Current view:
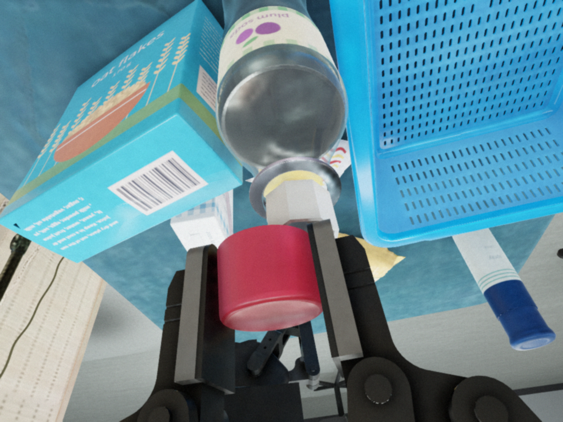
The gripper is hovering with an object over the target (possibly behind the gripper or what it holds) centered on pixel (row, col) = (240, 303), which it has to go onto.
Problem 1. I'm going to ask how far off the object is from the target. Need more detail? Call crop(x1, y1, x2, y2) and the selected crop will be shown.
crop(130, 130, 390, 390)
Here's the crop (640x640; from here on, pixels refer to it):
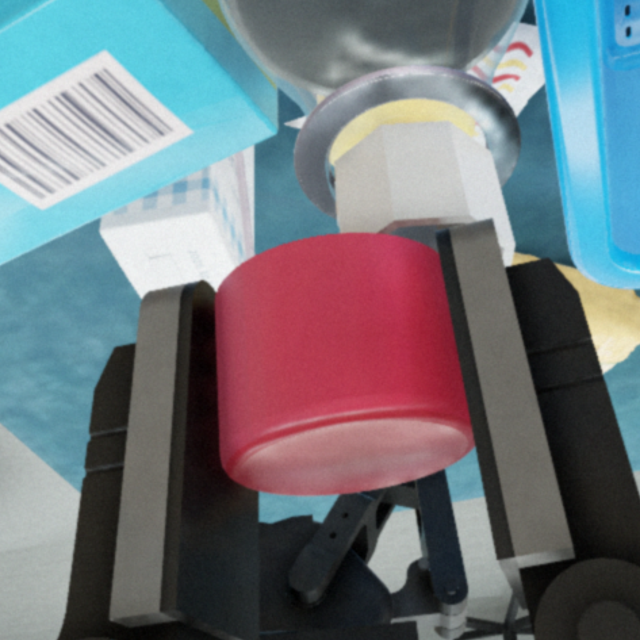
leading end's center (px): (334,295)
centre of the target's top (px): (427,272)
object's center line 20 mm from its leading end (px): (354,454)
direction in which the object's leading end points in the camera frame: [-0.13, -0.83, 0.55]
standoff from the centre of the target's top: 5.3 mm
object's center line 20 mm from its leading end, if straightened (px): (346,445)
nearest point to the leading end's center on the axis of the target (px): (433,305)
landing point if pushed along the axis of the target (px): (332,261)

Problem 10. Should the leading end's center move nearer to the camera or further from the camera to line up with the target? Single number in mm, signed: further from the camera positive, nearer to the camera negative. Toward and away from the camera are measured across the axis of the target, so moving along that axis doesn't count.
4.9

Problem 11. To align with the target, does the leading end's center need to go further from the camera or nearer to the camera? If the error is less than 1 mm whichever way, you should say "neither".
further

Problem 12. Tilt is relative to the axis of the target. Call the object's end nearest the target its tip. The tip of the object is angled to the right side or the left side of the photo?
It is angled to the left side.

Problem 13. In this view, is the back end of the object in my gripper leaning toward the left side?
No

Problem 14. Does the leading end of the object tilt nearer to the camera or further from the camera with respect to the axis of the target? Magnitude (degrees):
nearer, 8°
